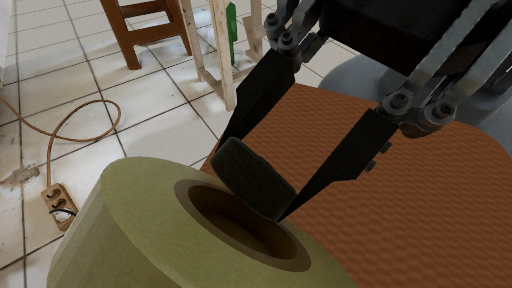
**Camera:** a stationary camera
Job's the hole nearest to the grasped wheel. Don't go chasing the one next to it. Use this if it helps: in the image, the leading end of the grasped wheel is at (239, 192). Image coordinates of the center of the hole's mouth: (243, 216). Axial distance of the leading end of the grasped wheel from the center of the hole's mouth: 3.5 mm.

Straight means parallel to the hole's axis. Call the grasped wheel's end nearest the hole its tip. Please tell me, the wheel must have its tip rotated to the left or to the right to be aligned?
To the right.

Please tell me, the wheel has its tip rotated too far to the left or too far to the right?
Too far to the left.

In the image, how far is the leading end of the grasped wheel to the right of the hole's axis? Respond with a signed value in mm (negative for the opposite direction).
-6.2

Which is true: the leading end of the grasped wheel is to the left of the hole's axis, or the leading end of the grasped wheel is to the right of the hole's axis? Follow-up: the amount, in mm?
6.2 mm left

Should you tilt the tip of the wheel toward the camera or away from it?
away

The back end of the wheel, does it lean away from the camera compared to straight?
Yes

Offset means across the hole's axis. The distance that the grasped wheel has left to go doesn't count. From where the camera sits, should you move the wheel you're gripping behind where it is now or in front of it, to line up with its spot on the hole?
In front

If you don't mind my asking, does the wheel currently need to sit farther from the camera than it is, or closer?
closer
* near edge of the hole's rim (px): (234, 239)
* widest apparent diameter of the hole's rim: 127 px
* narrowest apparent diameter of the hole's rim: 38 px
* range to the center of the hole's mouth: 8.1 cm
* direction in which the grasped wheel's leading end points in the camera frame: [-0.66, 0.74, -0.07]
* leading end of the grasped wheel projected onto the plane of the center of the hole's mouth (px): (235, 199)
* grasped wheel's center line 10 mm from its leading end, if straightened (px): (250, 173)
